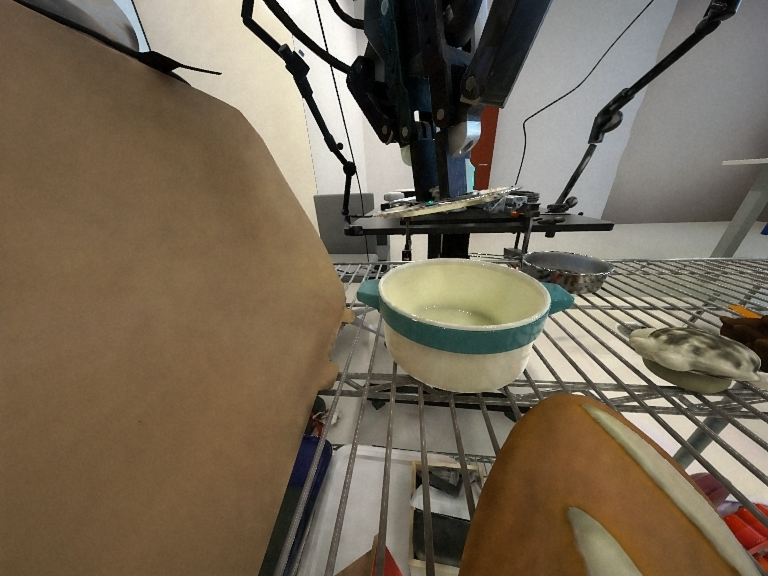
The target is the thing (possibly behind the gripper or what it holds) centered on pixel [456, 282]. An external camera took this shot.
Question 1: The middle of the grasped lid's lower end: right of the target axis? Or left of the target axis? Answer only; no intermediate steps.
Left
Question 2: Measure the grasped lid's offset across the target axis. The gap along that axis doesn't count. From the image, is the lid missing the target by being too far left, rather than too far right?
Yes
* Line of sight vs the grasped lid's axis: 87°
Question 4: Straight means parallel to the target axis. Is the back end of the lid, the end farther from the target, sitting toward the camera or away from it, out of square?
Away from it
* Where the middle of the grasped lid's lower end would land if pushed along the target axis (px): (437, 280)
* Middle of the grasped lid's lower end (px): (441, 206)
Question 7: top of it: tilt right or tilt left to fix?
right
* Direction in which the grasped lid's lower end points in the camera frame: [0.19, 0.92, 0.35]
